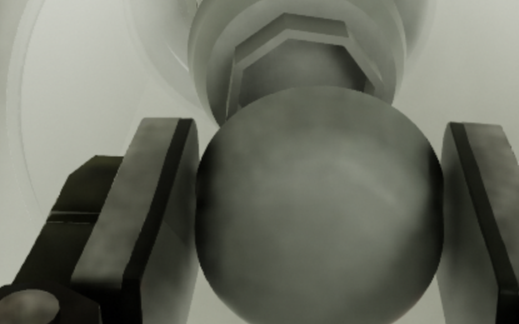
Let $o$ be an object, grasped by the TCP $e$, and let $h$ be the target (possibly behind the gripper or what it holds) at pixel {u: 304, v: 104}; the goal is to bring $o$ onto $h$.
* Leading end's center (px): [319, 200]
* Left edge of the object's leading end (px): [196, 213]
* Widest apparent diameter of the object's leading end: 250 px
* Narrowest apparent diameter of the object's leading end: 216 px
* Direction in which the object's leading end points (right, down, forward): [0.03, -0.40, 0.92]
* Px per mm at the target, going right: 6.5
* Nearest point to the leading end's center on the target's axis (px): [320, 199]
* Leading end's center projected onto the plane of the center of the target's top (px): [304, 104]
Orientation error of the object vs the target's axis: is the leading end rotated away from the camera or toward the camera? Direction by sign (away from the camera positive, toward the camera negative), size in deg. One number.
-1.5
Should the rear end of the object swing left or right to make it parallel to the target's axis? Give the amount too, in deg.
5.2 deg right
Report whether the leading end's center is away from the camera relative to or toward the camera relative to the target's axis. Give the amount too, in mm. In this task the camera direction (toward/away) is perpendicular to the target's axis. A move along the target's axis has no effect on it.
0.0 mm
